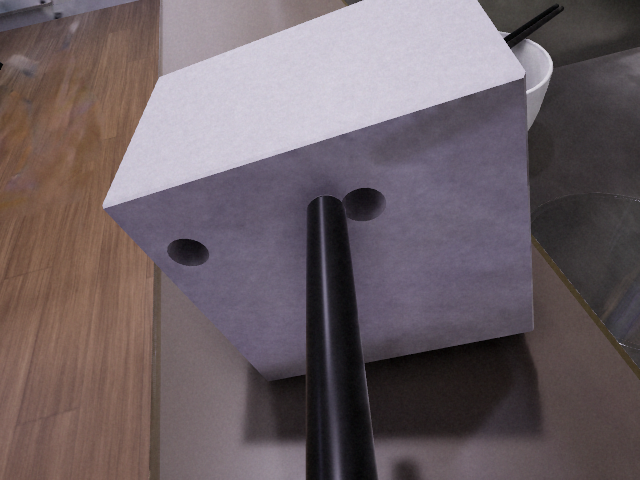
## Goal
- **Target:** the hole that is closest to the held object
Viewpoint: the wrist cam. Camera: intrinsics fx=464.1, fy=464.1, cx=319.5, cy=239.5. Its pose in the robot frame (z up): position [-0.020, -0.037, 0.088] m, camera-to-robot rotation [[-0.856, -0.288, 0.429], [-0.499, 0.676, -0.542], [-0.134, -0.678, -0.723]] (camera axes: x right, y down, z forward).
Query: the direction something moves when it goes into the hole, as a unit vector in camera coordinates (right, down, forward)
[-0.02, -0.73, 0.69]

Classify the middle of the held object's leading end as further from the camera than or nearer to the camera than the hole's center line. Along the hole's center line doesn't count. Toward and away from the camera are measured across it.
nearer

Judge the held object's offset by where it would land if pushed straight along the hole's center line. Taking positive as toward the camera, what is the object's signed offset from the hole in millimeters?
+4.4 mm

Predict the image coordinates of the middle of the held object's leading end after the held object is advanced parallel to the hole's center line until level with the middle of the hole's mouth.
(324,182)

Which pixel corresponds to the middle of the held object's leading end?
(325,206)

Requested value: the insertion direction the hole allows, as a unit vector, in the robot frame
[0.52, -0.85, 0.00]

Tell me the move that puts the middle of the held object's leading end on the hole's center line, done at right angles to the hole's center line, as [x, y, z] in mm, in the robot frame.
[-3.9, -2.4, -4.6]

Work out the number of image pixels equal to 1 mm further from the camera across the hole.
5.7

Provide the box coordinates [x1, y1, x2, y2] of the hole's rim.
[341, 187, 386, 221]

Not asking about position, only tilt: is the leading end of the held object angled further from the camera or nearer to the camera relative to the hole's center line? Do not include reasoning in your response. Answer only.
further

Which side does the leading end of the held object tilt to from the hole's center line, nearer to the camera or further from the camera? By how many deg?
4 degrees further

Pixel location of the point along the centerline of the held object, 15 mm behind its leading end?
(331,306)

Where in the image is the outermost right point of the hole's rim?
(386,203)
